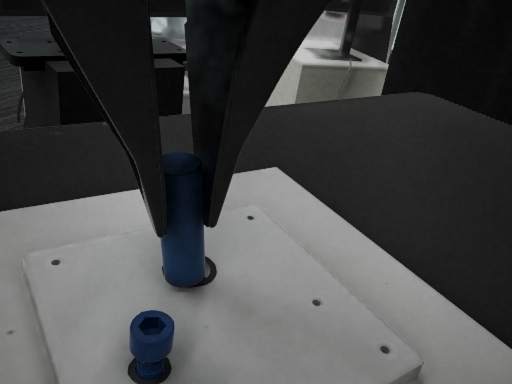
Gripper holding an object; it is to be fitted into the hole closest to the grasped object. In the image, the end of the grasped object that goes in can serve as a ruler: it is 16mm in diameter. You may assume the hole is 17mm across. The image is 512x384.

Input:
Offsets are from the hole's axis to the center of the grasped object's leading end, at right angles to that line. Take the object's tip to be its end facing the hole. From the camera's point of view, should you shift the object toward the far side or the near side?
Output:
The far side
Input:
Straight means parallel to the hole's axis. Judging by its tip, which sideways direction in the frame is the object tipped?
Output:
Right
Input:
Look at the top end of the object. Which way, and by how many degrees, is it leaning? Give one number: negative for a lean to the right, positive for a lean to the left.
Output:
+7°
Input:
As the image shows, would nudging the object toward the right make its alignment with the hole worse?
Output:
No
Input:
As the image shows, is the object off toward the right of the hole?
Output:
No
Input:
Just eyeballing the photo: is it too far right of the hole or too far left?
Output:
It's too far left.
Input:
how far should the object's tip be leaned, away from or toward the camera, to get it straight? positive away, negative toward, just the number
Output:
-3°
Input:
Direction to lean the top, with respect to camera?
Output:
Away from the camera.
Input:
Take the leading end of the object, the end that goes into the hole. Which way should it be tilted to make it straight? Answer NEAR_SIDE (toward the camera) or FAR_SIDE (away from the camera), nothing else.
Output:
NEAR_SIDE
